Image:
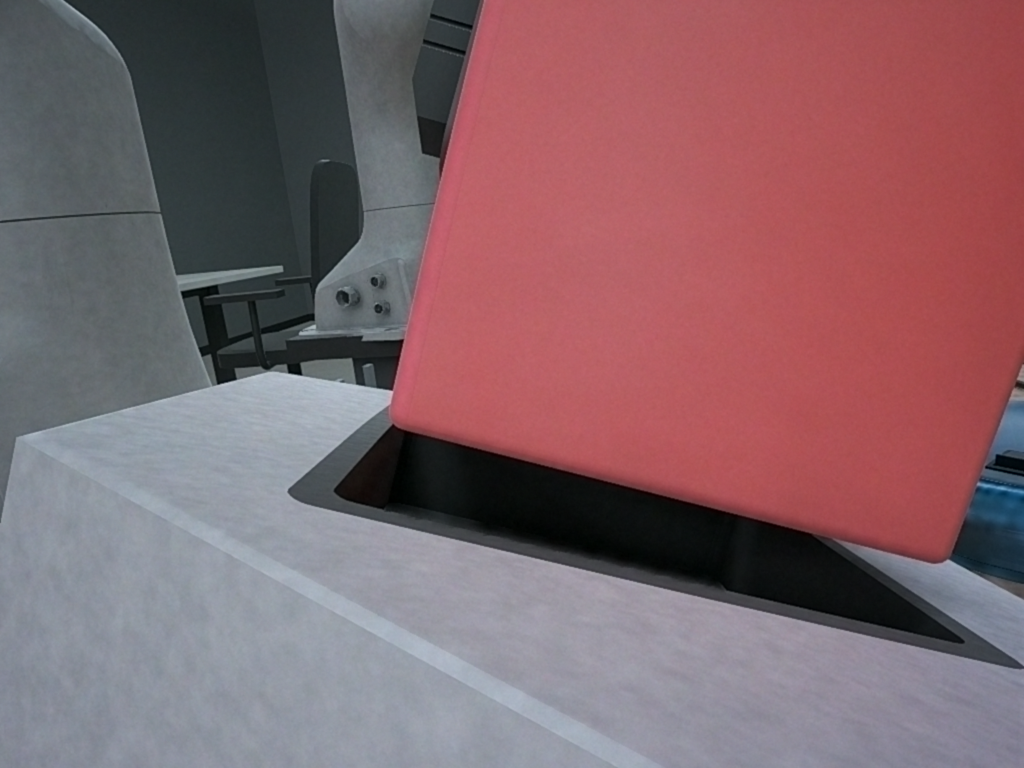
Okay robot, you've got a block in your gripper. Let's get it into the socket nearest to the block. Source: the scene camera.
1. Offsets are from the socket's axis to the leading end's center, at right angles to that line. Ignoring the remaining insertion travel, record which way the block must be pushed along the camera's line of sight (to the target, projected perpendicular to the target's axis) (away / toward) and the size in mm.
Toward, 2 mm
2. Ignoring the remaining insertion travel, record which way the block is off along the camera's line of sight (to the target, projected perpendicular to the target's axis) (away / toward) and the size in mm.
Away, 2 mm
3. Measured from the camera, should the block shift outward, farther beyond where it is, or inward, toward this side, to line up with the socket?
Inward
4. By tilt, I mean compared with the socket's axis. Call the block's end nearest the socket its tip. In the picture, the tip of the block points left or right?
left
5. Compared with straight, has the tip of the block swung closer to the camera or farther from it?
farther
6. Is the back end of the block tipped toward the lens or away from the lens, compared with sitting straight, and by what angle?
Toward the lens, 3°
